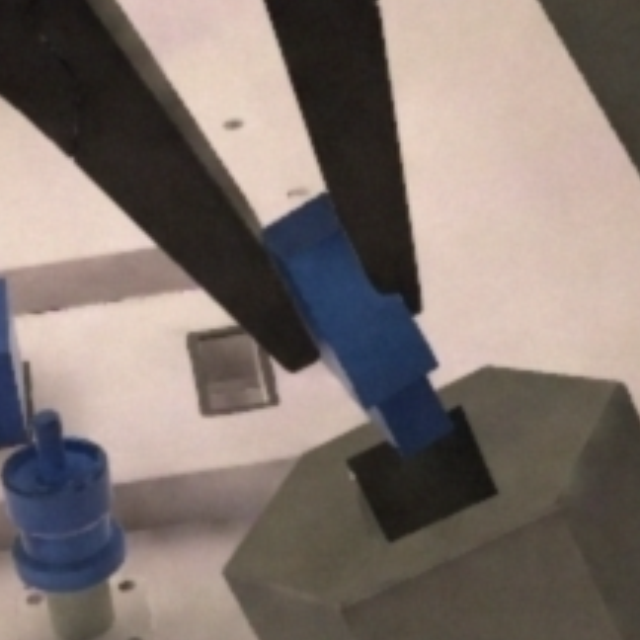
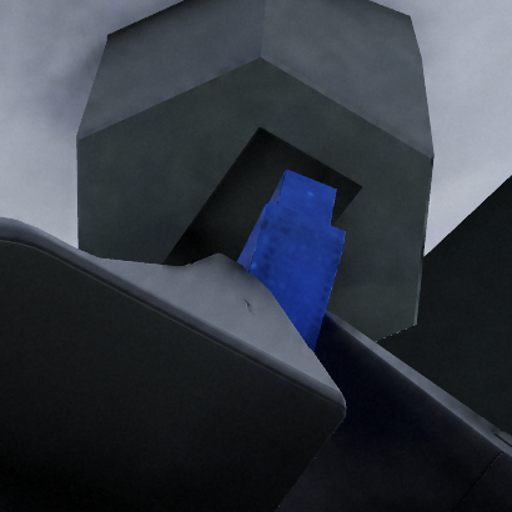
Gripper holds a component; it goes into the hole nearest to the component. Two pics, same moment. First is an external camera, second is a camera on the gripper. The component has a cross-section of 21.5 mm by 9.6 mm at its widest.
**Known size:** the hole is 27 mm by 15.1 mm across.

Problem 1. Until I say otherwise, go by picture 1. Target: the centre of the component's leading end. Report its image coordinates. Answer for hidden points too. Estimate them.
(400, 411)
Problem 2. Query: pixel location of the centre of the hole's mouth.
(418, 475)
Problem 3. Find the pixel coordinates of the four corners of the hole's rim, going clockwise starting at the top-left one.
(345, 459), (460, 404), (499, 493), (372, 553)
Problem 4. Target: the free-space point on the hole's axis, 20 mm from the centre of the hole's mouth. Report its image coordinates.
(343, 326)
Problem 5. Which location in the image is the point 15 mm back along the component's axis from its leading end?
(346, 308)
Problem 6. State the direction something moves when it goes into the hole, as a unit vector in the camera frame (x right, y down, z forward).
[0.45, 0.81, 0.38]
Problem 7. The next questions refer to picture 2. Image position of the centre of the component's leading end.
(282, 234)
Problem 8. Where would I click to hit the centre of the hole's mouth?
(252, 236)
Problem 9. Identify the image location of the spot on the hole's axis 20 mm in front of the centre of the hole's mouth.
(244, 327)
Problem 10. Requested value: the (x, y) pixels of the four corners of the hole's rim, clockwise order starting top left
(259, 126), (363, 186), (246, 338), (145, 284)
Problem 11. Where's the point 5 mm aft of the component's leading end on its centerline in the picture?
(276, 260)
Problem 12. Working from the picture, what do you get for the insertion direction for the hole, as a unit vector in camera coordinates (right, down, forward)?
[-0.04, -0.45, 0.89]
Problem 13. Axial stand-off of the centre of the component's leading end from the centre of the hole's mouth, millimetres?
5.9 mm
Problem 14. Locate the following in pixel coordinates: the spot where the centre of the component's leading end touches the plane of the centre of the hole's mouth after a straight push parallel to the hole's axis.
(283, 209)
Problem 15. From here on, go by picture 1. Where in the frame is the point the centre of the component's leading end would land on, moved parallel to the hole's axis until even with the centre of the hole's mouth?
(421, 453)
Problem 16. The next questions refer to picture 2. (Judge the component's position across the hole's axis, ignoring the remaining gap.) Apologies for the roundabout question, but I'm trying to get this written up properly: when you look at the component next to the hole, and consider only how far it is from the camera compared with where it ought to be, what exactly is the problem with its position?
It's too close to the camera
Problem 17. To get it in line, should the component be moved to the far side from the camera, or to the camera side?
To the far side from the camera, 4.1 mm.
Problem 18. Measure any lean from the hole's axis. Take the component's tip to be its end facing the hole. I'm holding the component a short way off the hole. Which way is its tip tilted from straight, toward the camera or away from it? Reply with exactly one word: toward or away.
toward
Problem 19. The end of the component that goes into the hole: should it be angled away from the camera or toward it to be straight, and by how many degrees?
Away from the camera, 8°
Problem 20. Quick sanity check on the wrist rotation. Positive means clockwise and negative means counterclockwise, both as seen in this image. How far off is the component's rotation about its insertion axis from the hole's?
-10°
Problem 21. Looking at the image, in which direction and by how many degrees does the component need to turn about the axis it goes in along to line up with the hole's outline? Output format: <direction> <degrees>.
clockwise 10
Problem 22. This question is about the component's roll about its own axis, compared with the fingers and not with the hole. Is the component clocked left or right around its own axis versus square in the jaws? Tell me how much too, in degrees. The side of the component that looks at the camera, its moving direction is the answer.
10 degrees left
